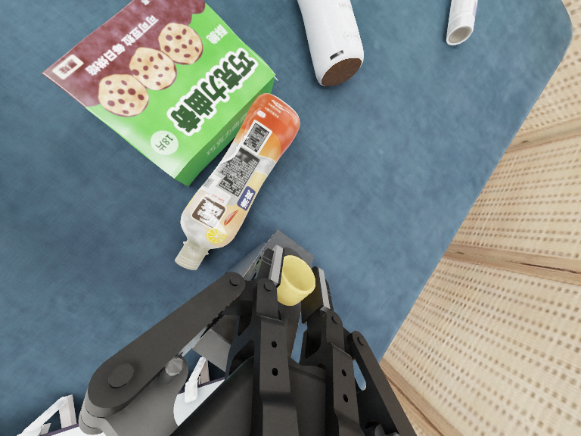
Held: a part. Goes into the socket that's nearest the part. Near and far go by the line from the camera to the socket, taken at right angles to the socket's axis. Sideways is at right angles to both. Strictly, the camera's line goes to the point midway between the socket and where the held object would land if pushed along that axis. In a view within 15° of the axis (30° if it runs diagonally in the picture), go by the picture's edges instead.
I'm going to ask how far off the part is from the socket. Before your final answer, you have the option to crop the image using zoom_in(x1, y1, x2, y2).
zoom_in(220, 270, 320, 370)
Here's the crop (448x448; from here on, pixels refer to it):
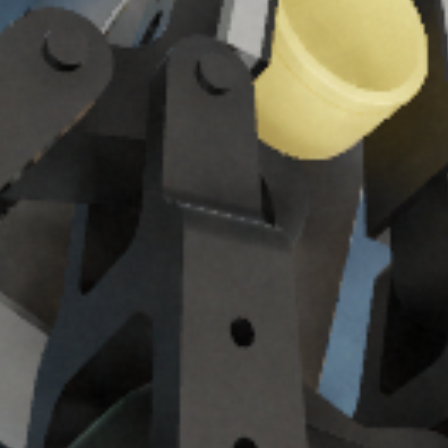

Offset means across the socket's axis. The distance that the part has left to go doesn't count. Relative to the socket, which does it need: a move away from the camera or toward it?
toward

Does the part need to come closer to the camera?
Yes.

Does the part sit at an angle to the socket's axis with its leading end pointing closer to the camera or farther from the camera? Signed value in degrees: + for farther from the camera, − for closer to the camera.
3

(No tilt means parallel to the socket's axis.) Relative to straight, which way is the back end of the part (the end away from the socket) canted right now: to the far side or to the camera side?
Camera side

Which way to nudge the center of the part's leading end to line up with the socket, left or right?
Right

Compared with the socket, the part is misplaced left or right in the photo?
Left

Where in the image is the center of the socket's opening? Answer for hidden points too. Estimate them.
(232, 171)

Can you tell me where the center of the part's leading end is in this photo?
(288, 73)

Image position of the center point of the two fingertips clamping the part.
(326, 0)

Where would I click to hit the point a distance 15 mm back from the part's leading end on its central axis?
(338, 25)

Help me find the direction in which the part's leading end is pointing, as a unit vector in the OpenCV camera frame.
[-0.54, 0.69, 0.48]

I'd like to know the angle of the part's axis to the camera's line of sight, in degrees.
46°

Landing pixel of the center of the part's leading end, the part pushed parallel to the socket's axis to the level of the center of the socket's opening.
(229, 134)

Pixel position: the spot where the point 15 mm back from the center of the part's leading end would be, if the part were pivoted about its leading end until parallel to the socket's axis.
(338, 21)
